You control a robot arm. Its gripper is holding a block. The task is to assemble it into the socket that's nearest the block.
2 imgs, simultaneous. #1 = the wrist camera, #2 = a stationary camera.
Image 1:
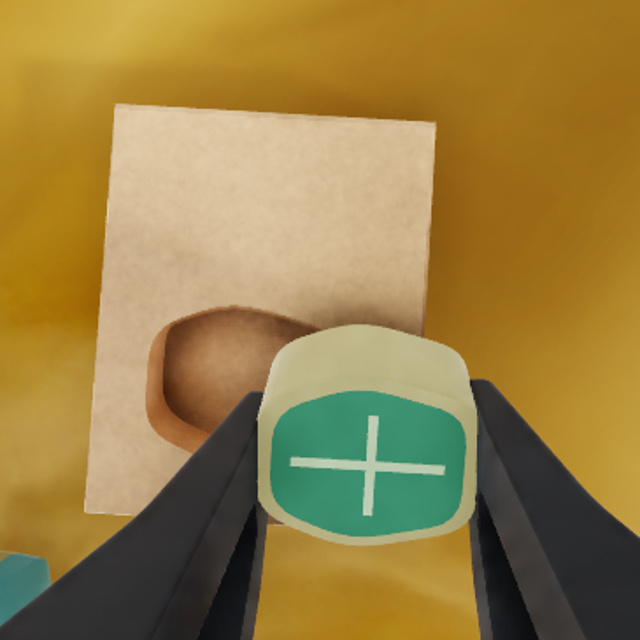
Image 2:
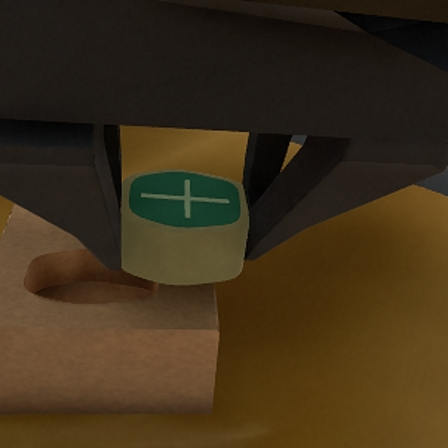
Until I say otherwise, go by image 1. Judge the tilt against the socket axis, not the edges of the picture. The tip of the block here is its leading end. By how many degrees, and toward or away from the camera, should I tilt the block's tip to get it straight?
11 degrees, away from the camera.

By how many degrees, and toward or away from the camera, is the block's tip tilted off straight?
11 degrees, toward the camera.

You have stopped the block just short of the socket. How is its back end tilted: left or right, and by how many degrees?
Right, 3°

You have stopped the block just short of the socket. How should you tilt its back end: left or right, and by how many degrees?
Left, 3°

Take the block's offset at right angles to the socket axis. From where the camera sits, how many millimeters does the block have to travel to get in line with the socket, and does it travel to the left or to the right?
19.8 mm, to the left

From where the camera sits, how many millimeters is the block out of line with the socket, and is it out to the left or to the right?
19.8 mm, to the right

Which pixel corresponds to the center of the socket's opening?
[240, 384]

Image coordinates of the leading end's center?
[367, 401]

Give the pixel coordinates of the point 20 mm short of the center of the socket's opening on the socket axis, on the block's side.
[215, 428]

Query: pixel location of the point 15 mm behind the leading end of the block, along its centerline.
[367, 460]

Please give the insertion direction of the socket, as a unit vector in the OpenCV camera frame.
[0.01, 0.05, 1.00]

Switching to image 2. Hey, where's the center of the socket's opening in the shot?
[93, 275]

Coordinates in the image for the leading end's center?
[180, 250]

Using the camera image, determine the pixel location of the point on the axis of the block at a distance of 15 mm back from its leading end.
[185, 202]

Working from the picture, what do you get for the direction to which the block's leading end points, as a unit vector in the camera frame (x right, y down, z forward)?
[-0.20, 0.73, 0.65]

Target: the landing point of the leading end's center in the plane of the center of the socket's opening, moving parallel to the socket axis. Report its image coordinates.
[179, 276]

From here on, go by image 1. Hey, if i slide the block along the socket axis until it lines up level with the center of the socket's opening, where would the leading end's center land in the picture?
[367, 387]
